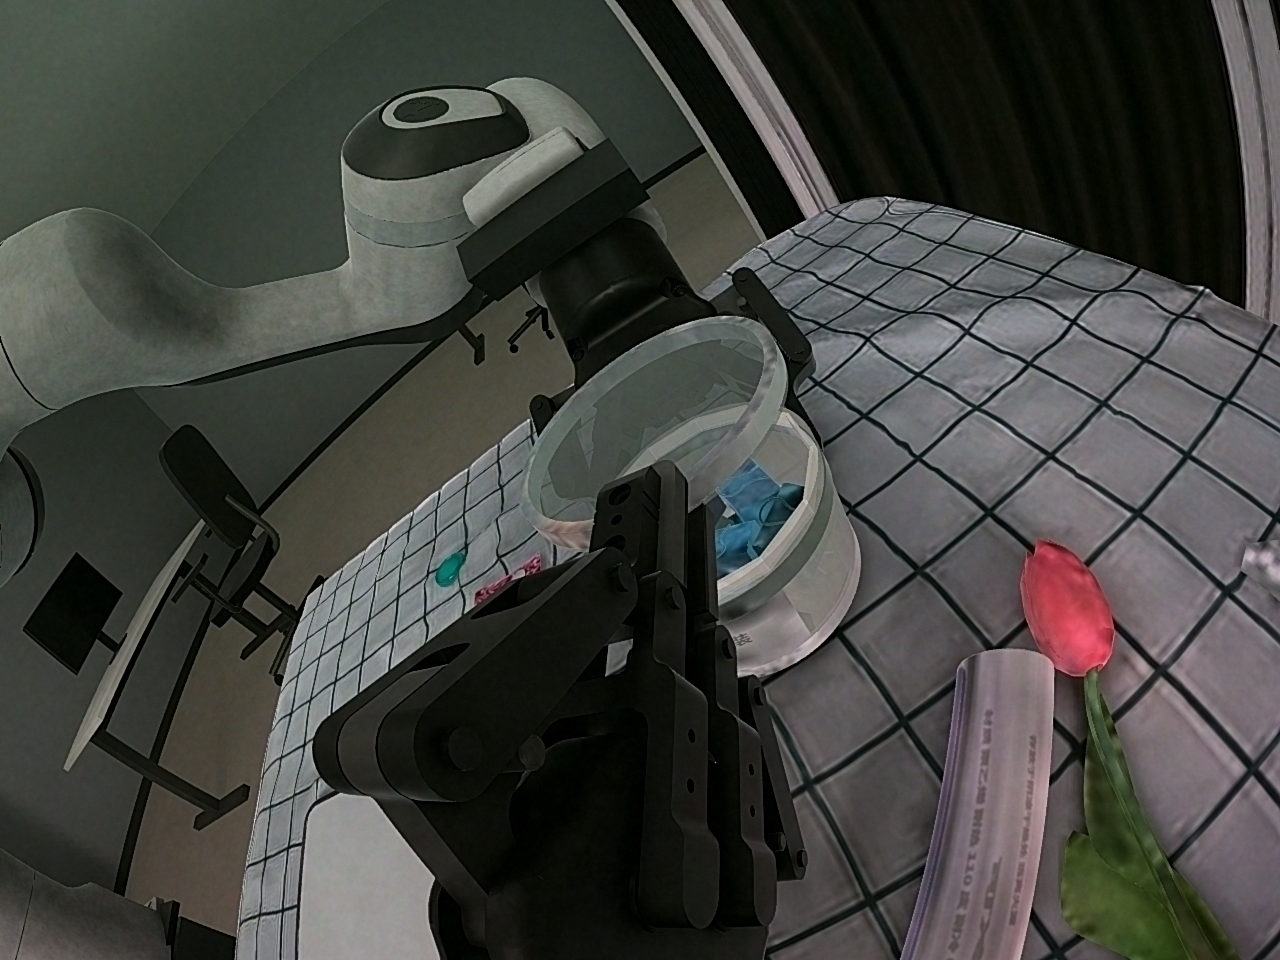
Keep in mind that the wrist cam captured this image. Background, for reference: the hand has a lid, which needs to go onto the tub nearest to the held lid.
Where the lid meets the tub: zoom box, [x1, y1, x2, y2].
[330, 210, 870, 750]
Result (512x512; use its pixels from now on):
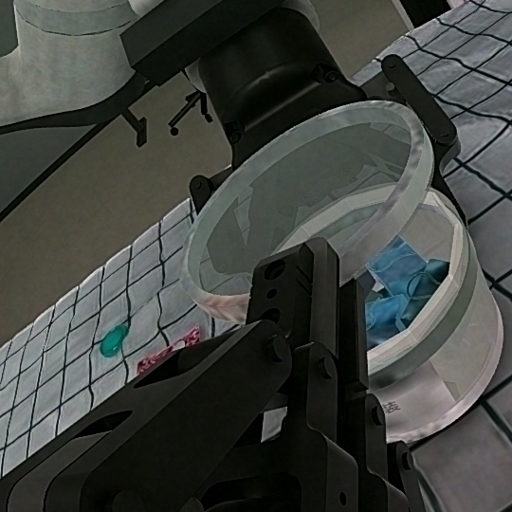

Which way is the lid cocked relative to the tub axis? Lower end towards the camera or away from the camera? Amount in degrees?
1° towards
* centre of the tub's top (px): [348, 267]
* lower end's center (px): [304, 209]
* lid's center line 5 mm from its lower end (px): [297, 199]
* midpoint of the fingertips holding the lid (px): [312, 289]
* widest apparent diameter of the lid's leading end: 282 px
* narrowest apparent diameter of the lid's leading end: 141 px
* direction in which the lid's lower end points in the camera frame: [0.54, 0.65, 0.53]
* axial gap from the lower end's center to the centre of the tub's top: 33.9 mm
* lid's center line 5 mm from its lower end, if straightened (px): [297, 199]
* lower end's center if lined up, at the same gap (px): [303, 208]
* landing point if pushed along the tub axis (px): [349, 269]
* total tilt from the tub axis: 1°
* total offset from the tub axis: 1.4 mm
